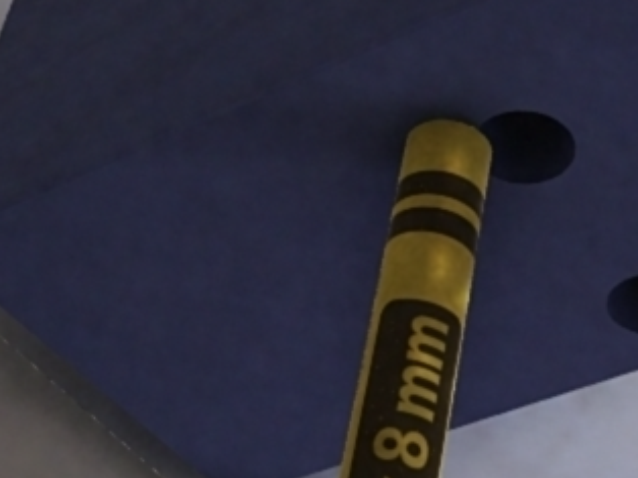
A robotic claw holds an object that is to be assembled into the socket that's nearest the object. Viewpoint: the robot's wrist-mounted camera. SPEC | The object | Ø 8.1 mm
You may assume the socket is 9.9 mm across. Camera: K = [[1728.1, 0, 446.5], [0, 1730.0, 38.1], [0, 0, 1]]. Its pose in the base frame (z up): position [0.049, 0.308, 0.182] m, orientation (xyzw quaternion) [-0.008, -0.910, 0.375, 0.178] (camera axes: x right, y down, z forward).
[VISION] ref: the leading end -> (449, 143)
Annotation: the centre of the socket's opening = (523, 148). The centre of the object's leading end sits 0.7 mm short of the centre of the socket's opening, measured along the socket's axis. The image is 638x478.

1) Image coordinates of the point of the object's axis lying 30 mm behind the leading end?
(398, 430)
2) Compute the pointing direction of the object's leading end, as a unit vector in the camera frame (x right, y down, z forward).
[0.14, -0.75, 0.64]
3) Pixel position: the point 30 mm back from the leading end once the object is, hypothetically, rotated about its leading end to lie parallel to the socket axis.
(425, 409)
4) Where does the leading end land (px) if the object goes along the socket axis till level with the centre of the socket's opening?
(450, 138)
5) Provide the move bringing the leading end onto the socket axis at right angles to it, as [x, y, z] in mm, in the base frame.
[-6.6, 1.5, 1.4]
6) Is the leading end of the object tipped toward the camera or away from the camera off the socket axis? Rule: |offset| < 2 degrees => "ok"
toward
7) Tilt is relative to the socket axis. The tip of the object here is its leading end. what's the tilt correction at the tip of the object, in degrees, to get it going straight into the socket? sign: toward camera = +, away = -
-7°
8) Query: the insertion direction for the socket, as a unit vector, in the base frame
[-0.23, -0.97, 0.00]
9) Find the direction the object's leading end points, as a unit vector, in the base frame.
[-0.26, -0.96, 0.14]
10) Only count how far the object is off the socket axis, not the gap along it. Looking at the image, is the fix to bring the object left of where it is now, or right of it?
The fix is to bring it right.
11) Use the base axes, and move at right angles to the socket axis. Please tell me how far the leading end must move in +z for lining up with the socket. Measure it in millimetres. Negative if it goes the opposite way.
1
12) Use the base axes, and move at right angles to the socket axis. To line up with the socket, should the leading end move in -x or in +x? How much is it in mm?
-x, 7 mm
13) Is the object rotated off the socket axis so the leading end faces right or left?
right
